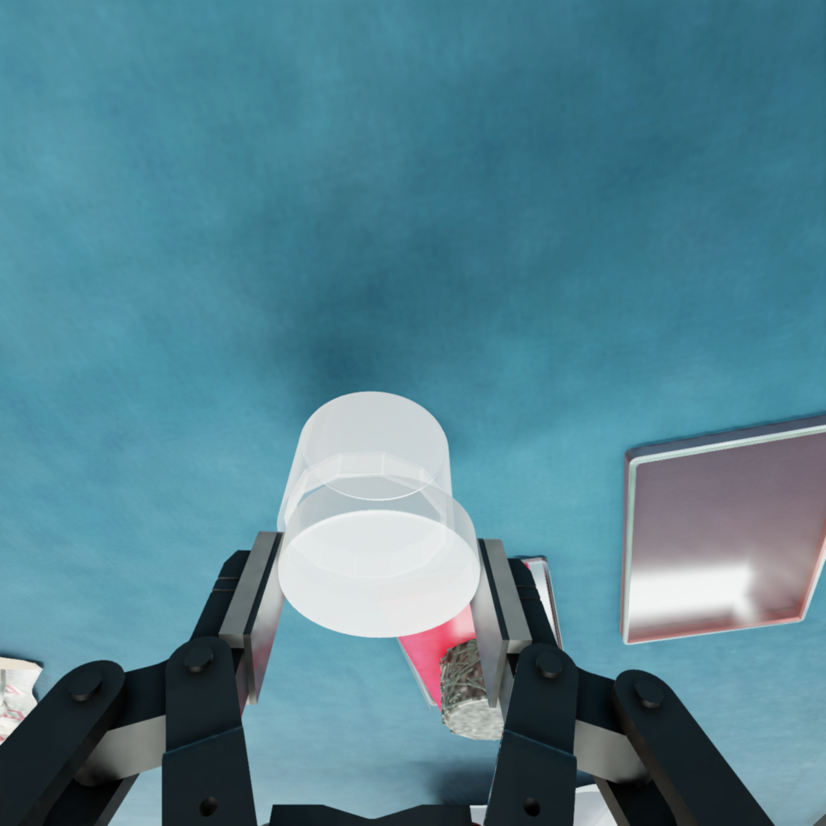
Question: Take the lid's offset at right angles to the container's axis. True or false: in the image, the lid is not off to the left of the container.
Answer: True
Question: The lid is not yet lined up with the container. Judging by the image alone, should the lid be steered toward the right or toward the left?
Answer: Toward the left
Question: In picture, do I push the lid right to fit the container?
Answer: No
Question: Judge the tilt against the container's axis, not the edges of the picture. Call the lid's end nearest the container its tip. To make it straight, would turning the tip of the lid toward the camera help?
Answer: Yes
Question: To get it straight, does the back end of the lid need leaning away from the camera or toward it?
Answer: Away from the camera
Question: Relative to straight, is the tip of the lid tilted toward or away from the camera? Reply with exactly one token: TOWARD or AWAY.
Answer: AWAY
